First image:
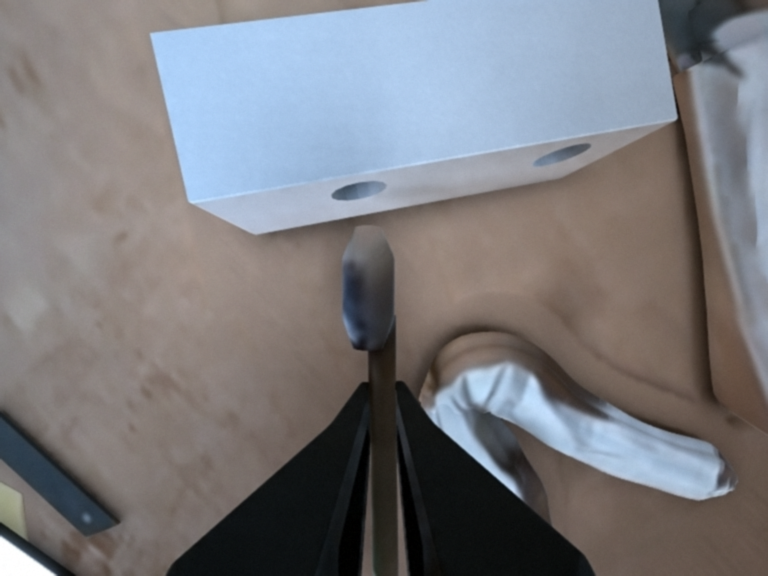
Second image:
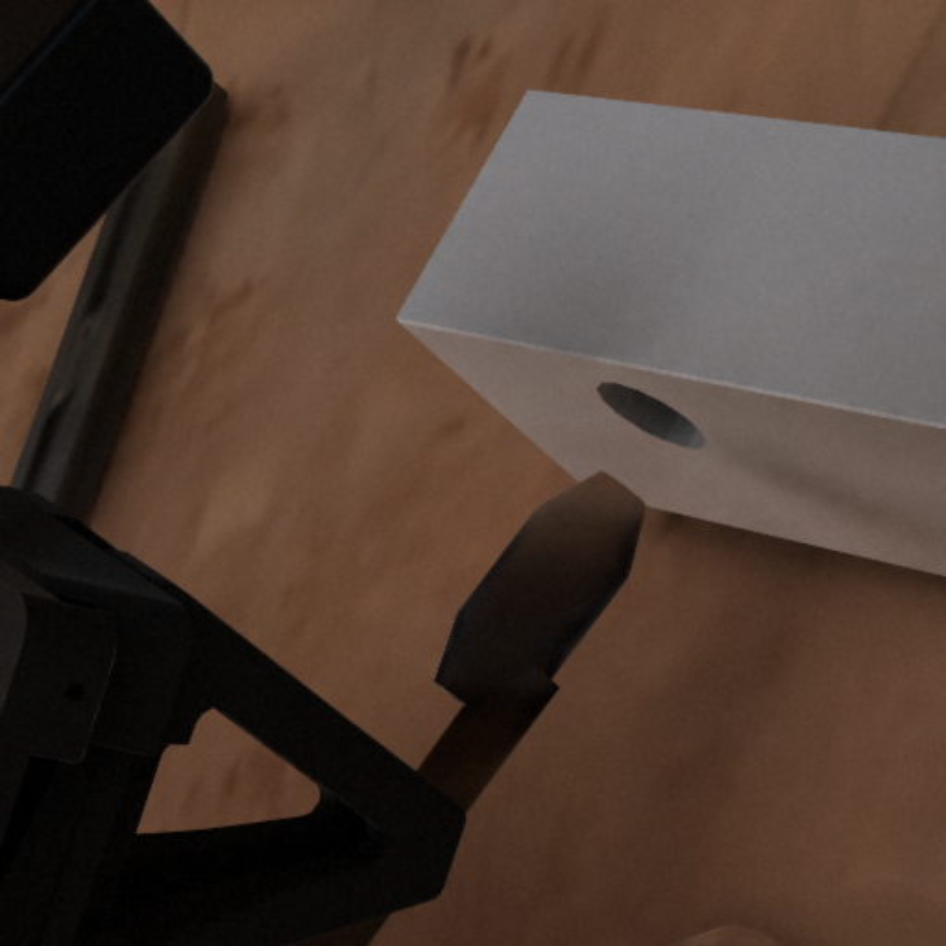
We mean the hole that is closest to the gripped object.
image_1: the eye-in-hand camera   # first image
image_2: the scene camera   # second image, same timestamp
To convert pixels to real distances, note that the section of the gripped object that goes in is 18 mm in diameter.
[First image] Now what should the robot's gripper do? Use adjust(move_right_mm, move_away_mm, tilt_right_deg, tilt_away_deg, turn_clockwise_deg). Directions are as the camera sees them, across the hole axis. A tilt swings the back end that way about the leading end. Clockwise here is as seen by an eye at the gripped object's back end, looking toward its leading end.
adjust(-0.5, -1.5, 11, 1, 0)
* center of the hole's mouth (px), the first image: [359, 191]
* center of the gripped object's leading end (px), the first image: [368, 227]
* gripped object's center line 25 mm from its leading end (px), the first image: [369, 300]
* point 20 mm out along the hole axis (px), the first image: [371, 250]
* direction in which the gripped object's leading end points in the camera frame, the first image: [-0.01, -1.00, -0.02]
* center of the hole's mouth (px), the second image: [651, 415]
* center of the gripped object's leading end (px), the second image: [623, 487]
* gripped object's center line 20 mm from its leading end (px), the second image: [545, 592]
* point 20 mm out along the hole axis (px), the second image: [590, 525]
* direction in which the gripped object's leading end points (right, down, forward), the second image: [0.59, -0.80, 0.09]
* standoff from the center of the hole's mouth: 12.1 mm
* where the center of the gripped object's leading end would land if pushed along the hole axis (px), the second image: [659, 421]
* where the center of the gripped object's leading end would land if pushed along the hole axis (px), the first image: [361, 192]
